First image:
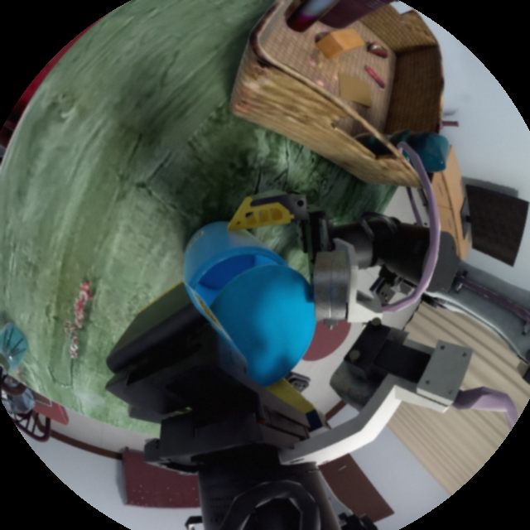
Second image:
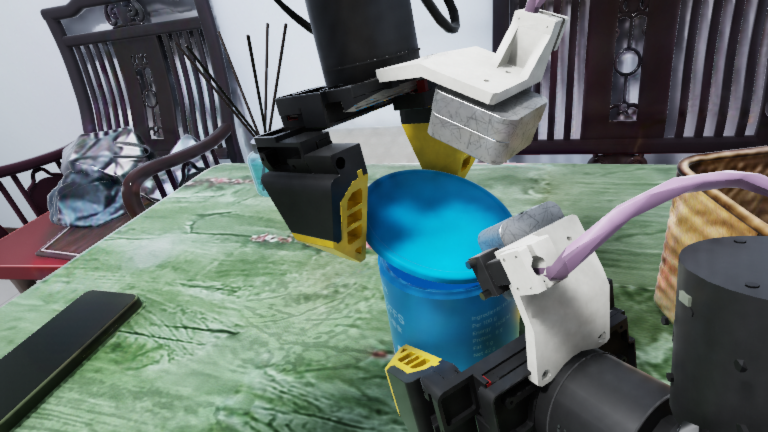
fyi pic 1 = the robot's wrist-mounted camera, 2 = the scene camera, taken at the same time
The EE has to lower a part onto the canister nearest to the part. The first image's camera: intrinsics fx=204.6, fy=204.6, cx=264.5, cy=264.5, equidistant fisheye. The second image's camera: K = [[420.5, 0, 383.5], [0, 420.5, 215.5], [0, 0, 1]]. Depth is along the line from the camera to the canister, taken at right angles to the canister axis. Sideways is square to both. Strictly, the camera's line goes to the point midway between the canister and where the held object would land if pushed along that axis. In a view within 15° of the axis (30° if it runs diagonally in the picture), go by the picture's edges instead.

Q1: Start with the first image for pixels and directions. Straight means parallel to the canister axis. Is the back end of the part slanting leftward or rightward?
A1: It slants rightward.
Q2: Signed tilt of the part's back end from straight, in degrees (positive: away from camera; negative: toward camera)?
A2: -6°
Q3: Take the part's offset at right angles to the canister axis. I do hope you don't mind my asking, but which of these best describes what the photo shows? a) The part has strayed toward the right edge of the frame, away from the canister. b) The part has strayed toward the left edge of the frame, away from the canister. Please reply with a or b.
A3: a
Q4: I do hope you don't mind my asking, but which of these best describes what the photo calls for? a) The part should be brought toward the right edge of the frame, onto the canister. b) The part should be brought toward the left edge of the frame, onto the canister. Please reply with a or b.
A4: b
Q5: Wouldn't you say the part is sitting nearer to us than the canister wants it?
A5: No
